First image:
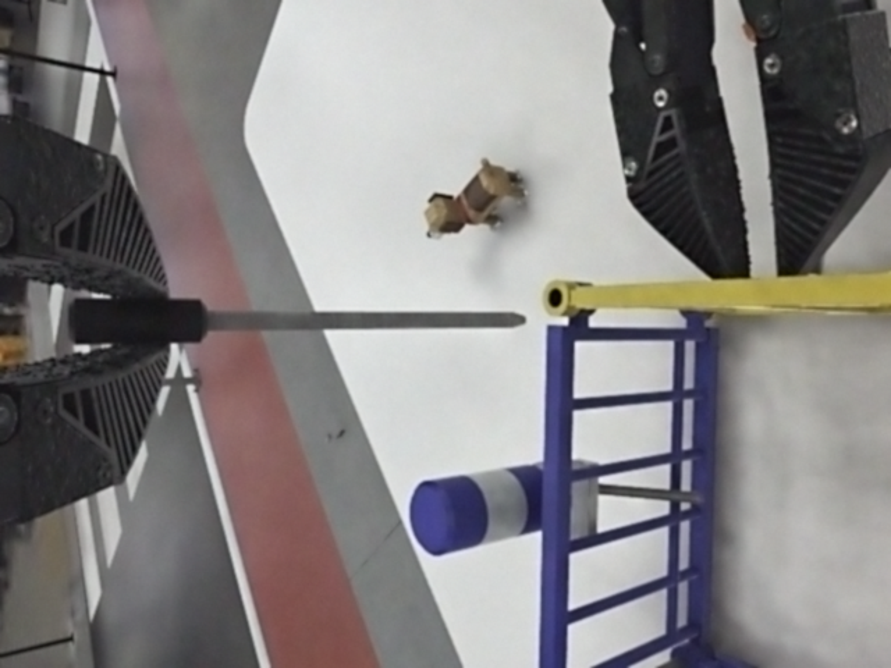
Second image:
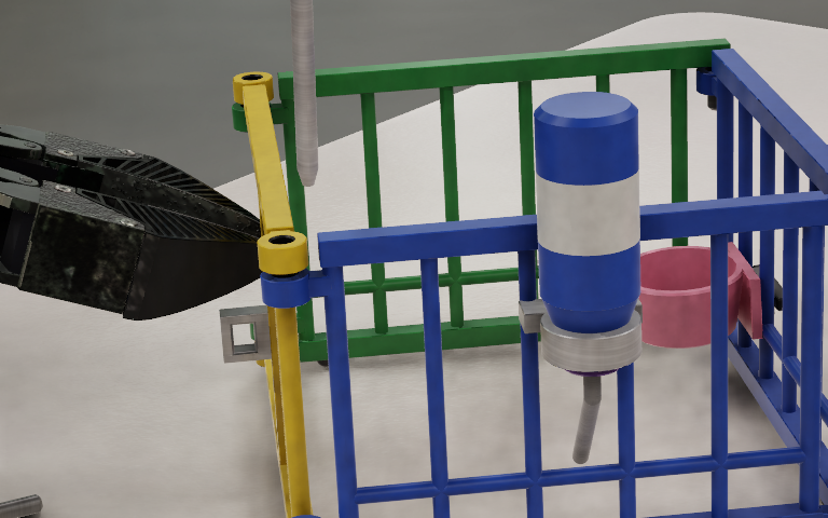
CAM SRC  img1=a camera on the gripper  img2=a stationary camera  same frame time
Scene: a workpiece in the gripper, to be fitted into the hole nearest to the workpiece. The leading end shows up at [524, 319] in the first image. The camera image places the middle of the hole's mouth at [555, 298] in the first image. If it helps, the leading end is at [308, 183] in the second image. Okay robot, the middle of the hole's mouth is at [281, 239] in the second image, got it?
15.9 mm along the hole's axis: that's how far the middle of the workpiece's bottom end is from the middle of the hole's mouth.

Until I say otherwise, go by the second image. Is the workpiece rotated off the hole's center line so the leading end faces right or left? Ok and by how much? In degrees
1° left

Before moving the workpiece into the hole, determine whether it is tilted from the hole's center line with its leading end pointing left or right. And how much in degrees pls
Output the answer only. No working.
1° left

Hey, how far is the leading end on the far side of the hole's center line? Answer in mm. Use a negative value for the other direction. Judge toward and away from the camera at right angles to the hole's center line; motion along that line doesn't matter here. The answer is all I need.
0

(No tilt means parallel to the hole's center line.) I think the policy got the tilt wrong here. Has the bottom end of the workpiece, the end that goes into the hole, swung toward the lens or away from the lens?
away

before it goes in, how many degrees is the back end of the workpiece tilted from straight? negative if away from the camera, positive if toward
+11°
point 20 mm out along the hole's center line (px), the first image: [516, 296]
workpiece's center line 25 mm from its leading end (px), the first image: [463, 320]
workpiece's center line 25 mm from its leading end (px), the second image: [305, 104]
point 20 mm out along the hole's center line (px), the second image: [276, 172]
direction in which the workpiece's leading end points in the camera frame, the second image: [0.01, 0.85, 0.53]
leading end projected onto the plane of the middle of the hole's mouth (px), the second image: [312, 237]
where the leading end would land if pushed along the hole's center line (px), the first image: [554, 320]
